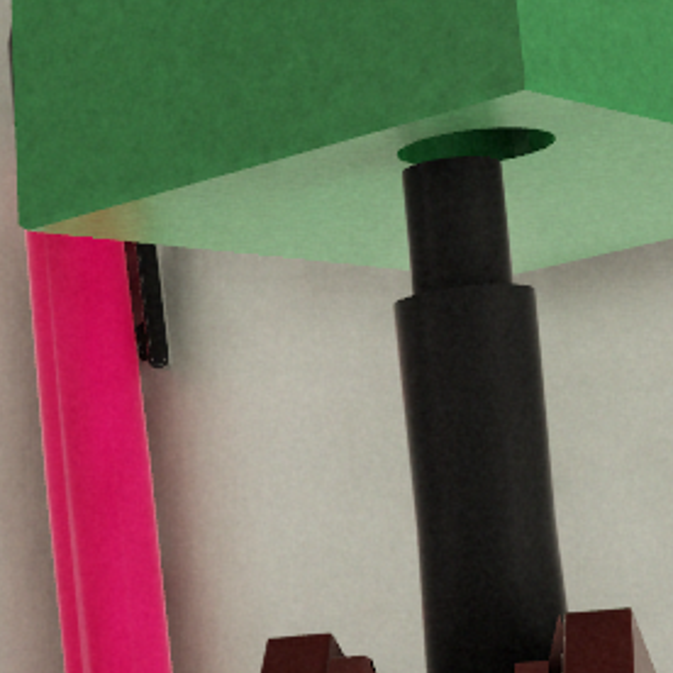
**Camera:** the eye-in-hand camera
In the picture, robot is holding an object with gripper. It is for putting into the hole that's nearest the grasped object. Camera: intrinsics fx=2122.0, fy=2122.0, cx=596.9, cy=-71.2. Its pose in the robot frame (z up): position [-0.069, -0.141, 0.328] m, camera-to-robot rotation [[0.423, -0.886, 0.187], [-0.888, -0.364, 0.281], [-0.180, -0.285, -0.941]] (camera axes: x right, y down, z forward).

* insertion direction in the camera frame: [-0.12, -0.94, 0.31]
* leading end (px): x=451, y=168
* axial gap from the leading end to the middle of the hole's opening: 2.1 mm
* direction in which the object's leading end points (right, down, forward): [-0.12, -0.94, 0.32]
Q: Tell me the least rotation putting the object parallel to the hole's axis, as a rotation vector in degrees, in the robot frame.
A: [0, 0, 0]
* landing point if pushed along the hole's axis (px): x=448, y=139
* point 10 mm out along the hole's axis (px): x=490, y=287
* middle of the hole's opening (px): x=476, y=147
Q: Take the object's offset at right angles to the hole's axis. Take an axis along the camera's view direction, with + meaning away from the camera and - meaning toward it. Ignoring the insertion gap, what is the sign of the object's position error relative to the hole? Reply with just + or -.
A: -
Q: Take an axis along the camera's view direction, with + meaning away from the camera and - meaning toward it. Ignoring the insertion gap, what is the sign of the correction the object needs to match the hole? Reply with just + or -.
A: +
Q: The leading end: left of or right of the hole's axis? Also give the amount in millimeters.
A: left, 1.9 mm
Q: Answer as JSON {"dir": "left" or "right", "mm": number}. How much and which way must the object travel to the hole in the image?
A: {"dir": "right", "mm": 1.9}
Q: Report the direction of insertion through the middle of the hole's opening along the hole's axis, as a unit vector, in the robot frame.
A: [0.85, 0.53, 0.00]
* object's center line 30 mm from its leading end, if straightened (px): x=495, y=621
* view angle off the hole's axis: 77.5 deg
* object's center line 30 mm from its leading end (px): x=496, y=621
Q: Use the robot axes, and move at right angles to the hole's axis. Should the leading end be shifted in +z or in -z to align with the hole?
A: -z
